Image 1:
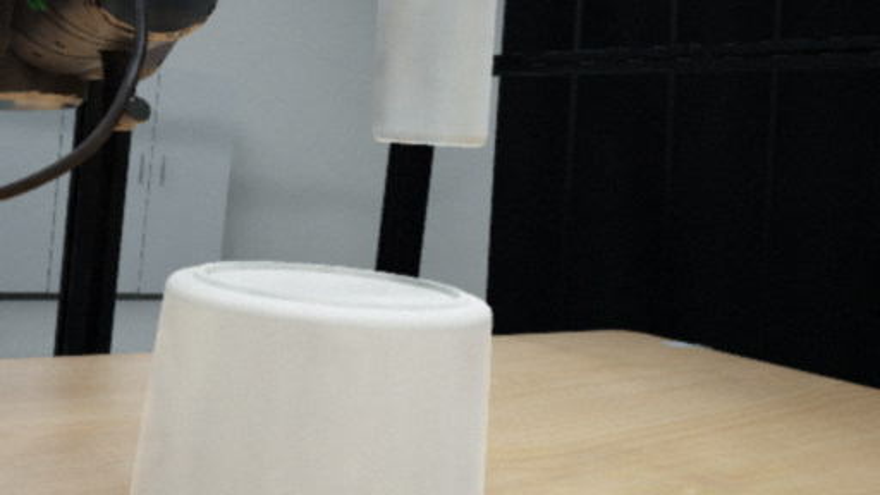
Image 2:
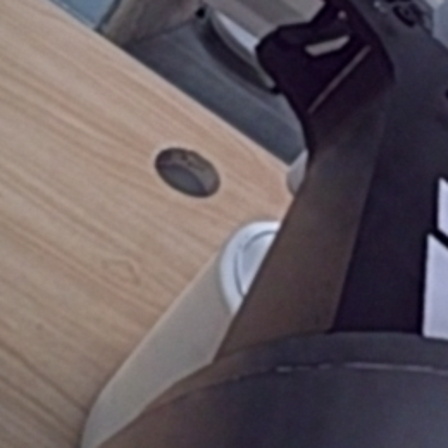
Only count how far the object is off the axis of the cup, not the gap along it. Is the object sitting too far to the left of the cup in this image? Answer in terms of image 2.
Yes
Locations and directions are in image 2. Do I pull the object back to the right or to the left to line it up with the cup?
right
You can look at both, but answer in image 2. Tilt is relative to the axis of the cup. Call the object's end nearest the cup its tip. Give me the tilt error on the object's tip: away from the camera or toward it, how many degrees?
Toward the camera, 2°
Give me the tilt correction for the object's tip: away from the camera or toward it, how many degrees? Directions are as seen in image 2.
Away from the camera, 2°
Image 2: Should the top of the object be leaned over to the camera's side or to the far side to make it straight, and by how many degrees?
To the camera's side, 2 degrees.
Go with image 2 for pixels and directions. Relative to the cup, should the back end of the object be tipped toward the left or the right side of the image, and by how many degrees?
Toward the left side, 5 degrees
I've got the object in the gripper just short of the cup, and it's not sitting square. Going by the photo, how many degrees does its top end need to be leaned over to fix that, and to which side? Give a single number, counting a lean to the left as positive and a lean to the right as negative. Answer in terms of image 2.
5°
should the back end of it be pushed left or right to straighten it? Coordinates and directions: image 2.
left
